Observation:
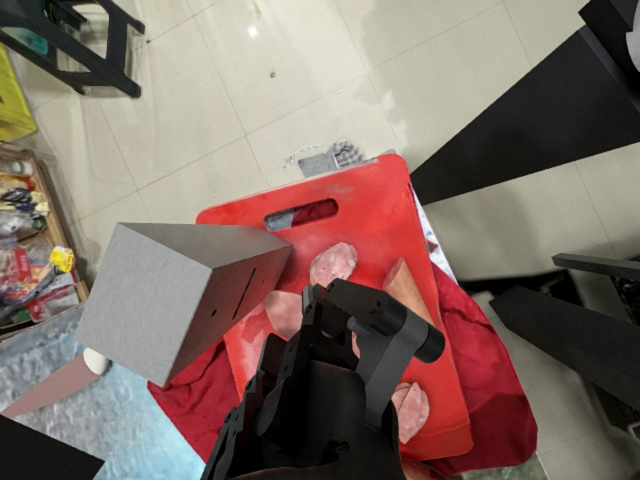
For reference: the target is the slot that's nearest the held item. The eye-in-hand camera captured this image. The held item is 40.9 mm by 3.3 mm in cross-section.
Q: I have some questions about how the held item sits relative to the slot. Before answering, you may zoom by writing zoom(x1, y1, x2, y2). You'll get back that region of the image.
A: zoom(230, 240, 340, 350)
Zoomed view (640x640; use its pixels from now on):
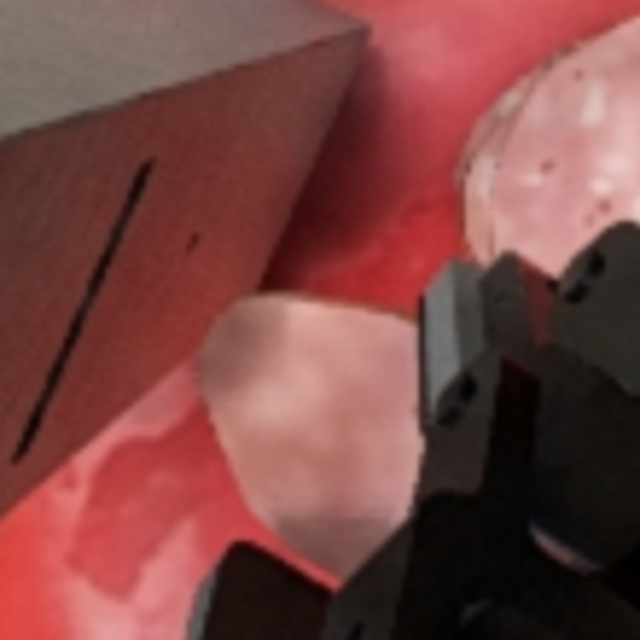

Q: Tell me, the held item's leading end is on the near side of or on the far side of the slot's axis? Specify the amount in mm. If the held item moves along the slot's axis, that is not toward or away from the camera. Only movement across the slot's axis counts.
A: Can't tell exactly from this view: somewhere between 9.0 mm to the near side and 4.0 mm to the far side. I'd look again from closer, or from another side.

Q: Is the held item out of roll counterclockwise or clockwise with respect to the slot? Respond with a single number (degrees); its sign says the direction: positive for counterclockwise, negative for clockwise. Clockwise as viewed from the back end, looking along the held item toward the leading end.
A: +19

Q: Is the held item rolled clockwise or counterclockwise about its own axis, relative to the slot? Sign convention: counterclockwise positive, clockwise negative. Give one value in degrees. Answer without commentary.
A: +19

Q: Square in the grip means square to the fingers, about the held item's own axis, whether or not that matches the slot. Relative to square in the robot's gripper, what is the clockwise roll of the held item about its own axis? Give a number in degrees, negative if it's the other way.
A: -19

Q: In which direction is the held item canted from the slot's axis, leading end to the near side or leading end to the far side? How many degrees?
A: 1° to the far side

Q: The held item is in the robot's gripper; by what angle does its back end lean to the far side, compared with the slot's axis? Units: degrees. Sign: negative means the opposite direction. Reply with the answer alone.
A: -1

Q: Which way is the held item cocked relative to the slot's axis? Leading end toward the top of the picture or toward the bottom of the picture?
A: Up
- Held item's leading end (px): (209, 328)
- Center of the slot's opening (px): (82, 312)
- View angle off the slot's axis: 76°
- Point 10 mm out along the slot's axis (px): (152, 347)
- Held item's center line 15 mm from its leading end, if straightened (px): (315, 380)
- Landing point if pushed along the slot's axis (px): (103, 276)
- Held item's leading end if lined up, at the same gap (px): (188, 365)
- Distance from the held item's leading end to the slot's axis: 5.1 mm
